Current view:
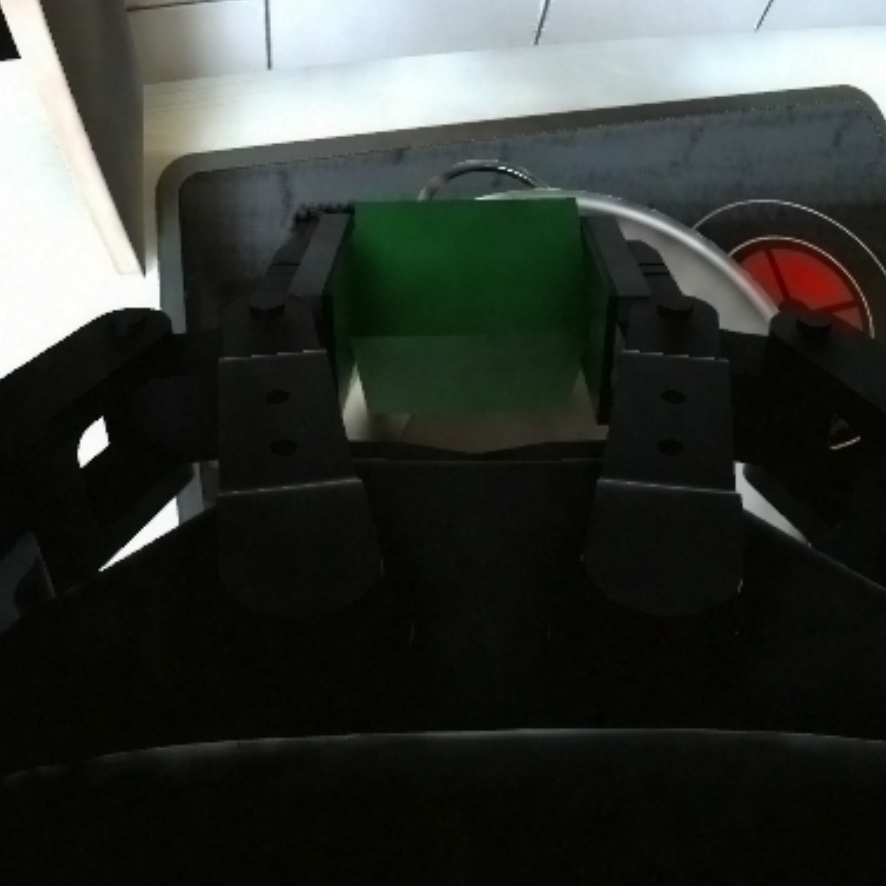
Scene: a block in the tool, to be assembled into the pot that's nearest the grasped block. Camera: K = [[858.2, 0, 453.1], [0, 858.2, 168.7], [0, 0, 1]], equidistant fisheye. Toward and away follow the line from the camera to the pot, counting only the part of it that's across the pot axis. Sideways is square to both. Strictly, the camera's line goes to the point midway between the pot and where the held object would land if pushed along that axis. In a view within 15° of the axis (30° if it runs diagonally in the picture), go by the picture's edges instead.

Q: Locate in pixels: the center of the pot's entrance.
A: [580, 420]

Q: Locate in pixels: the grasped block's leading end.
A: [465, 352]

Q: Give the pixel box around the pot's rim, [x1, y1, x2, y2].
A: [314, 199, 814, 684]

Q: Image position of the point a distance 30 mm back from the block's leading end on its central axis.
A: [468, 281]

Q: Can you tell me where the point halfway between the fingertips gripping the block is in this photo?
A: [467, 276]

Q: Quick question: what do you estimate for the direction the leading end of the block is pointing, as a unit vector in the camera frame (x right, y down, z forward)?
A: [0.00, 0.60, 0.80]

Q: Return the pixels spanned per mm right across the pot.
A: 4.5

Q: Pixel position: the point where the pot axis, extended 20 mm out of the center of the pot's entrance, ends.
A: [605, 389]

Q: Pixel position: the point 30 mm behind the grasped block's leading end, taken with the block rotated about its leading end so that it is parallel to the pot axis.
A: [487, 286]

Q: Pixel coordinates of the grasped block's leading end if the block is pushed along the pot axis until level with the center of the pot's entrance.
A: [456, 380]

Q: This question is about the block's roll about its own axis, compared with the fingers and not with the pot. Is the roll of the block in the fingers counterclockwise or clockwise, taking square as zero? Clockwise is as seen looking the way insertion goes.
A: counterclockwise

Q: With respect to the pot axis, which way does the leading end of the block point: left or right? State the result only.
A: right

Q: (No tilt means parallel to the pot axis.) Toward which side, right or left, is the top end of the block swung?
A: left
